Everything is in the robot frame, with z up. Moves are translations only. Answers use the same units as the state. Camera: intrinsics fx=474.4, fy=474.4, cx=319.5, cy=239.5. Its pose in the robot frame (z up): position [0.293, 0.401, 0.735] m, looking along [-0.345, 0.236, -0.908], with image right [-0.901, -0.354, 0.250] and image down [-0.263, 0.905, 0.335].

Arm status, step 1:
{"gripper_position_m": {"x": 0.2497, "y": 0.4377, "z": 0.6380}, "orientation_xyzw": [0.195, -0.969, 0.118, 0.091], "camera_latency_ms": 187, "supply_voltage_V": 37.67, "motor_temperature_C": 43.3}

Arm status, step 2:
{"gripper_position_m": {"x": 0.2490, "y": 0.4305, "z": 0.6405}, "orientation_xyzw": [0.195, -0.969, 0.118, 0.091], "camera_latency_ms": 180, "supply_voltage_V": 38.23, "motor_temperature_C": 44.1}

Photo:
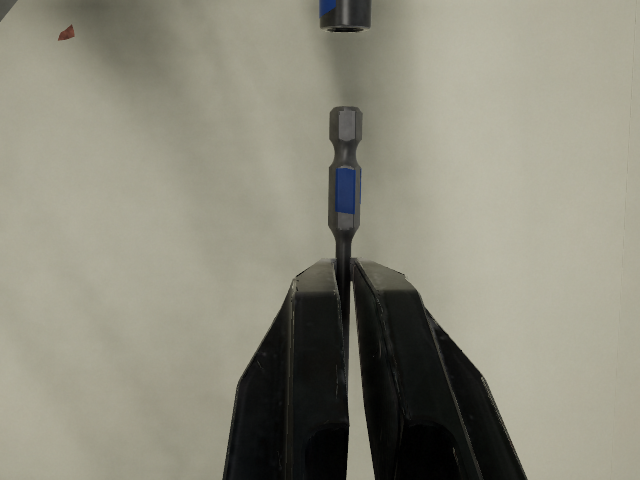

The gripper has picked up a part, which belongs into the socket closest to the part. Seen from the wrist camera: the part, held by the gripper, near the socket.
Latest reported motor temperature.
44.1 C
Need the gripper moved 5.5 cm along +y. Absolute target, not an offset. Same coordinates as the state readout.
{"x": 0.2490, "y": 0.4855, "z": 0.6405}
